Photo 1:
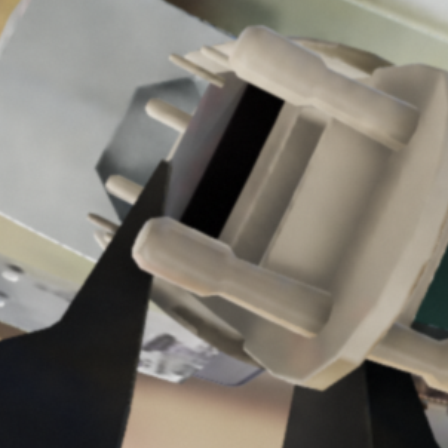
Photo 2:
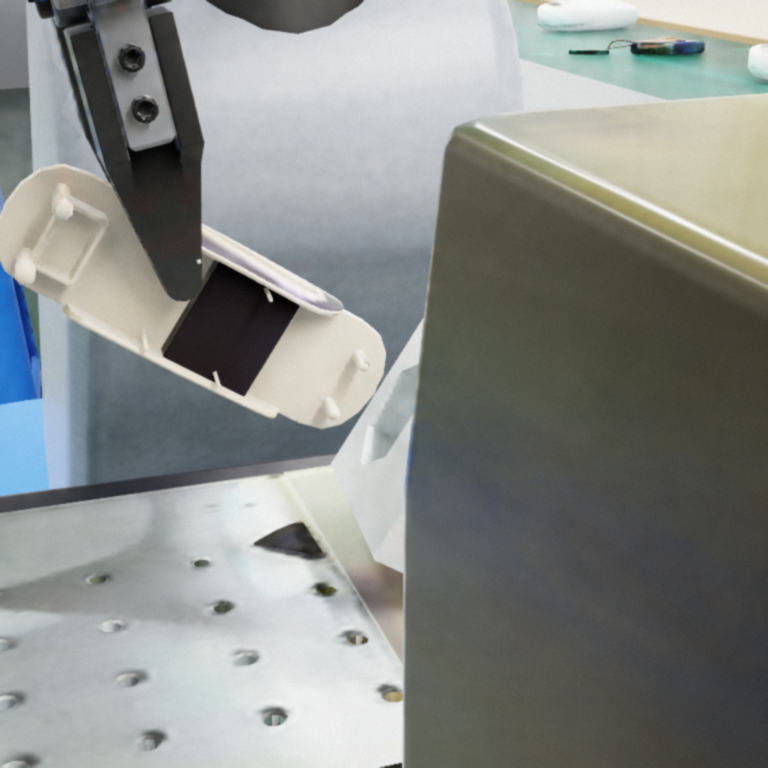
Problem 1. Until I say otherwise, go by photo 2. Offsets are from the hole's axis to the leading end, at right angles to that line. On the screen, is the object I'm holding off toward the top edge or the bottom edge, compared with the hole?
top
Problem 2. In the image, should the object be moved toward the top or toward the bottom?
Bottom
